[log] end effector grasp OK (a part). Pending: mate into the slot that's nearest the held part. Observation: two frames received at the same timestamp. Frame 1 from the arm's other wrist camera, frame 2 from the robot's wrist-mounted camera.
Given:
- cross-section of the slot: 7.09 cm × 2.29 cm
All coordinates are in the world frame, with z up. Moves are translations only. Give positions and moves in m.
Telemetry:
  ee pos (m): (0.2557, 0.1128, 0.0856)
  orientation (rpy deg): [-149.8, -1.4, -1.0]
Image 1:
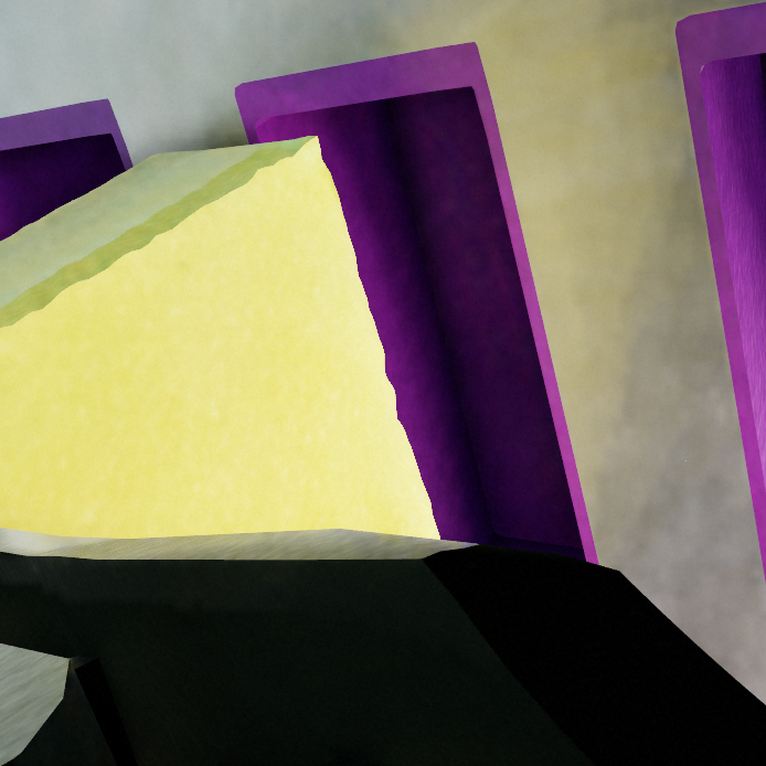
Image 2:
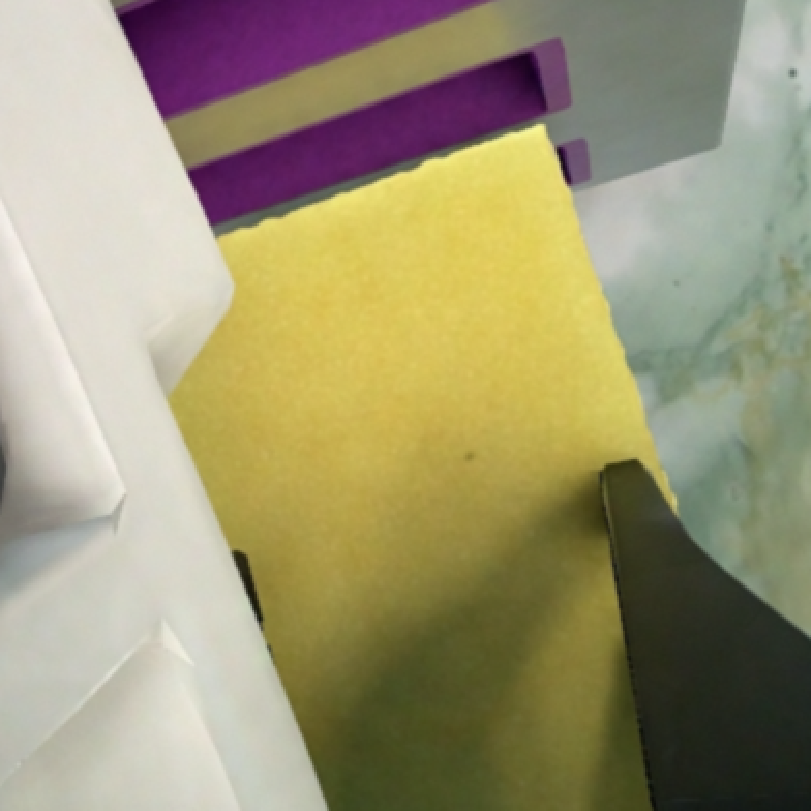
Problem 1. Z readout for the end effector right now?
0.0856

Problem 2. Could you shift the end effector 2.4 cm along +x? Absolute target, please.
(0.2797, 0.1128, 0.0856)
